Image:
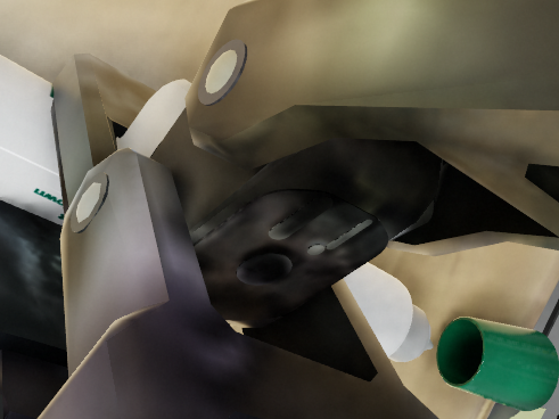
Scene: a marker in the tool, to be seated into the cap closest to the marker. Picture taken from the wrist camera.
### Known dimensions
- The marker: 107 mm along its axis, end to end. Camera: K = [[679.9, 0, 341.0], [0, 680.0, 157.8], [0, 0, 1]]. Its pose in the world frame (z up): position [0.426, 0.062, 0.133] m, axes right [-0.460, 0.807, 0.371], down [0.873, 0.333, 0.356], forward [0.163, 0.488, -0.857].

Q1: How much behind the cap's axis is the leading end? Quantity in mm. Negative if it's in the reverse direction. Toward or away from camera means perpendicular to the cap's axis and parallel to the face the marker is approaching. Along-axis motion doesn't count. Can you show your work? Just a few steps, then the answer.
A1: Leading end at (431, 346), cap at (459, 351)
Gap along the axis ≈ 7.3 mm
Pushed straight in, it lands at (456, 353)
Its miss has a component of 2.6 px away from the viewer
Scale that way ≈ 3.25 px/mm
Offset = 2.6 / 3.25 = 0.8 mm
So: 0.8

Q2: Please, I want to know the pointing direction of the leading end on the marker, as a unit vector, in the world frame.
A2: [0.17, 0.99, -0.02]

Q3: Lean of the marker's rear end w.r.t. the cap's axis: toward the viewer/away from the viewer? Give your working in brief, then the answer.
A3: If it were straight, the marker would be seen about 49° from end-on
It's seen about 44° from end-on
Its rear end leans 49 - 44 = 5° toward the viewer, so its leading end points away from the viewer
So: toward

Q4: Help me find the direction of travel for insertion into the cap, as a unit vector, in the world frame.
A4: [0.00, 1.00, 0.00]

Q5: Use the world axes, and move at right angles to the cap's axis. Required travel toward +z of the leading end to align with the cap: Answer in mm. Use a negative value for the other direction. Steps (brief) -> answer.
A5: Move toward the bottom of the picture ≈ -0.5 mm, along [0.90, 0.00, 0.43]
Move away from the viewer ≈ -0.8 mm, along [0.43, 0.00, -0.90]
z: -0.5 × 0.43 + -0.8 × -0.9 = 0.5 mm
So: 0.5

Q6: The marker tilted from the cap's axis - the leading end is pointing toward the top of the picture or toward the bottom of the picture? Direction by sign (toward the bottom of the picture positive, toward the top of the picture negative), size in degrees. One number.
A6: 8

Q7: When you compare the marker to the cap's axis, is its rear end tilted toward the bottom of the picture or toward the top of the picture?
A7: up
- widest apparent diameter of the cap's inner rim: 65 px
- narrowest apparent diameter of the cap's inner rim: 44 px
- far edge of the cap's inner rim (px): (438, 345)
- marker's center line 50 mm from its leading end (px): (245, 252)
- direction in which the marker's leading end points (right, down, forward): [0.71, 0.47, 0.53]
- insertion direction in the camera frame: [0.81, 0.33, 0.49]
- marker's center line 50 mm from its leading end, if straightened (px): (218, 289)
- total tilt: 10 degrees
